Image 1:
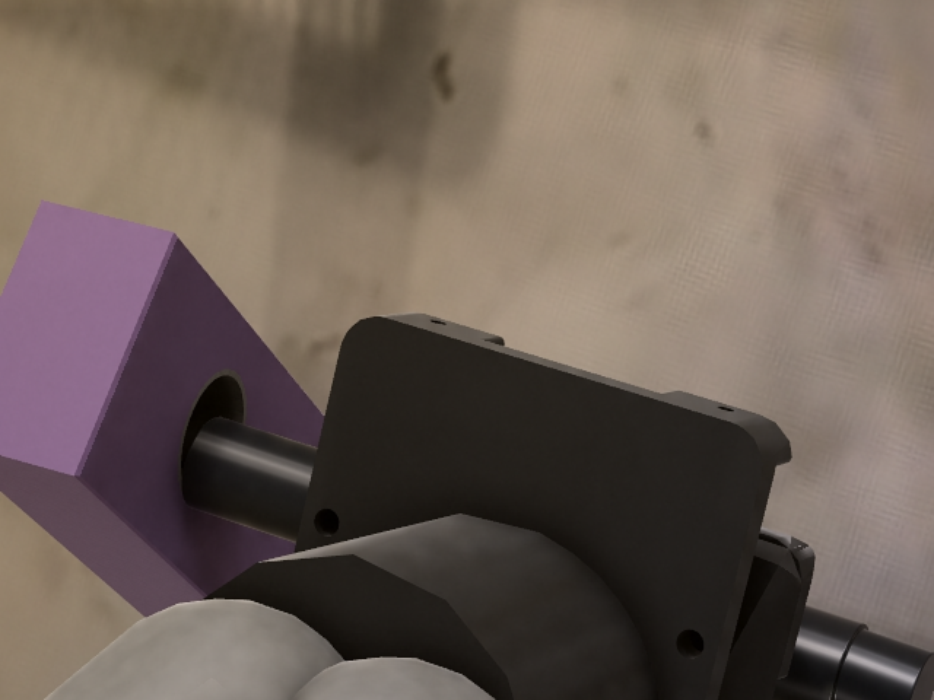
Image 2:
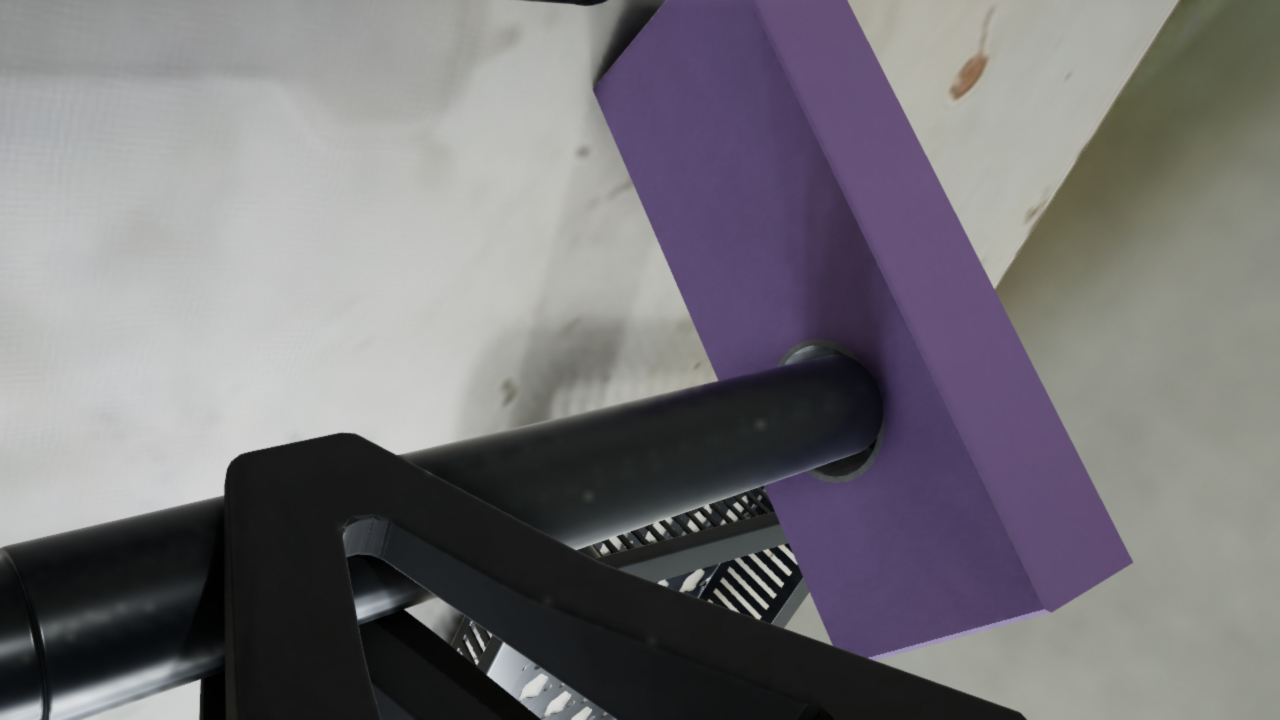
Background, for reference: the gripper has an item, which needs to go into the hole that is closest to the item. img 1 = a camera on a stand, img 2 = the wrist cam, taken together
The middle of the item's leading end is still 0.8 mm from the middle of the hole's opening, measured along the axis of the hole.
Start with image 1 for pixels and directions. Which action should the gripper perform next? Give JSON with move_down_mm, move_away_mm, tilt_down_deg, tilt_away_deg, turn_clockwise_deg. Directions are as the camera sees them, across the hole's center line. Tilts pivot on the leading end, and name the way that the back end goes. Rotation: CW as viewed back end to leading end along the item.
{"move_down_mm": -4.6, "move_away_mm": 1.7, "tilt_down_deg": -3, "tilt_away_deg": 1, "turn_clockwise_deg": 0}
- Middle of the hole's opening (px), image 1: (212, 437)
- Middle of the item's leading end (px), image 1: (206, 462)
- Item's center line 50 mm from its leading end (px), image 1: (451, 543)
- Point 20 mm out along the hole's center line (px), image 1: (310, 464)
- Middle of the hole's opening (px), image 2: (824, 411)
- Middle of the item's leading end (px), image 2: (841, 404)
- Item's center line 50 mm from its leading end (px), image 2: (624, 466)
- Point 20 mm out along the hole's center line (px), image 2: (744, 434)
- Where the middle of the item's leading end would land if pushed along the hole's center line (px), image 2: (844, 403)
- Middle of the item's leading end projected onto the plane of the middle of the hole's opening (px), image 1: (202, 461)
